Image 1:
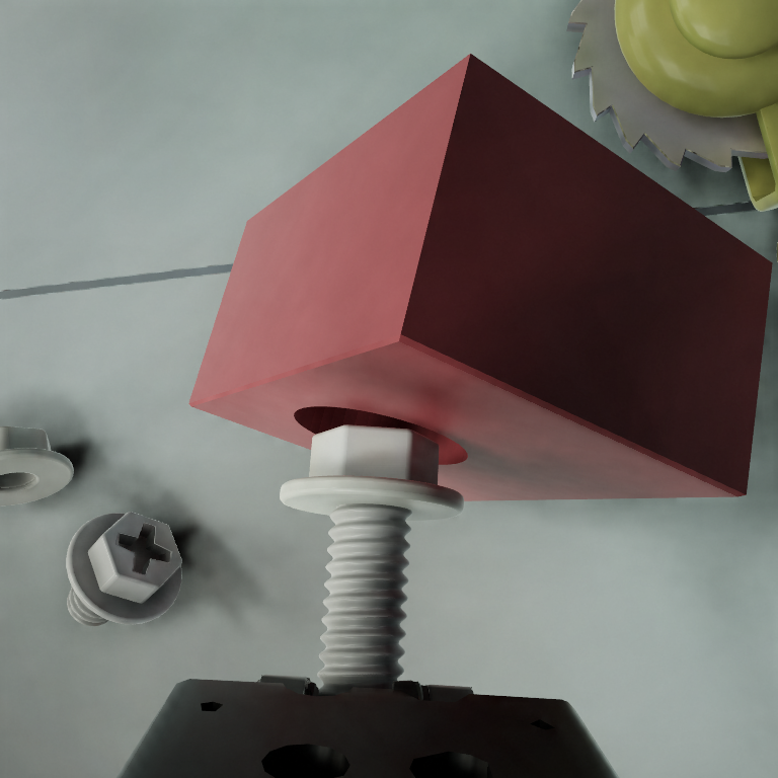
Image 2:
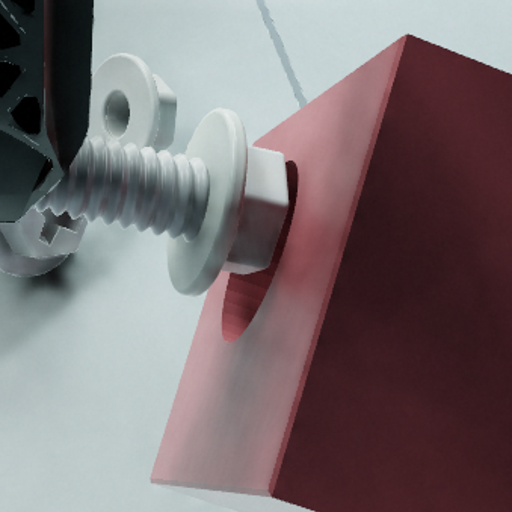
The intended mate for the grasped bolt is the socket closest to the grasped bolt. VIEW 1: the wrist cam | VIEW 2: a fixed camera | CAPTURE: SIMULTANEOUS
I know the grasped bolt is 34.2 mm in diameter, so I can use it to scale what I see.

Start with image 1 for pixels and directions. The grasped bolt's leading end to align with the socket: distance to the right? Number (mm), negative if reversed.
0.8
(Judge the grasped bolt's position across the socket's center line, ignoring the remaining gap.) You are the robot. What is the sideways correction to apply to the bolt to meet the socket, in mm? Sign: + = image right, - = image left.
+0.8 mm
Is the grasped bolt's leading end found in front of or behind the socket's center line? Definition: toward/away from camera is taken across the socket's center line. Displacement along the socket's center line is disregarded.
In front
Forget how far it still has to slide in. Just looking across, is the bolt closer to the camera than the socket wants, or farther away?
closer
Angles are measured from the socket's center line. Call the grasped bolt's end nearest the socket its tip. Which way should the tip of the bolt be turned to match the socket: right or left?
Right
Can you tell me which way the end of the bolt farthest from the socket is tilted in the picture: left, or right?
Right
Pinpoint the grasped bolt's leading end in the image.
(376, 436)
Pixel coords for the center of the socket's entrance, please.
(380, 437)
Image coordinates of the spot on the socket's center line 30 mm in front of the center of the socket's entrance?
(343, 586)
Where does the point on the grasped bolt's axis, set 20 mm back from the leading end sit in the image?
(369, 543)
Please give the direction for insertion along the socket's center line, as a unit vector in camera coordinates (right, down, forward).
[0.23, -0.93, 0.28]
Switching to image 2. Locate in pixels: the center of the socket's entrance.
(258, 251)
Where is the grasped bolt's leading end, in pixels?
(267, 215)
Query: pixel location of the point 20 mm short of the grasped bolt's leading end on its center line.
(163, 193)
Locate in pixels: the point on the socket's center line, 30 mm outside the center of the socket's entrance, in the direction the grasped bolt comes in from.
(107, 197)
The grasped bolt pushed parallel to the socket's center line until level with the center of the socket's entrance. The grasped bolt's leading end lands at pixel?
(278, 219)
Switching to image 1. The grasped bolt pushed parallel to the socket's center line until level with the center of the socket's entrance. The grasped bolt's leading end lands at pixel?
(378, 426)
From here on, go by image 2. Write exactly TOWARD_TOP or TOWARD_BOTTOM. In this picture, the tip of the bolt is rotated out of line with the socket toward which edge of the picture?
TOWARD_TOP
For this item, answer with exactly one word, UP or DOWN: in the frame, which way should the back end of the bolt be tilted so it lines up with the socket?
UP
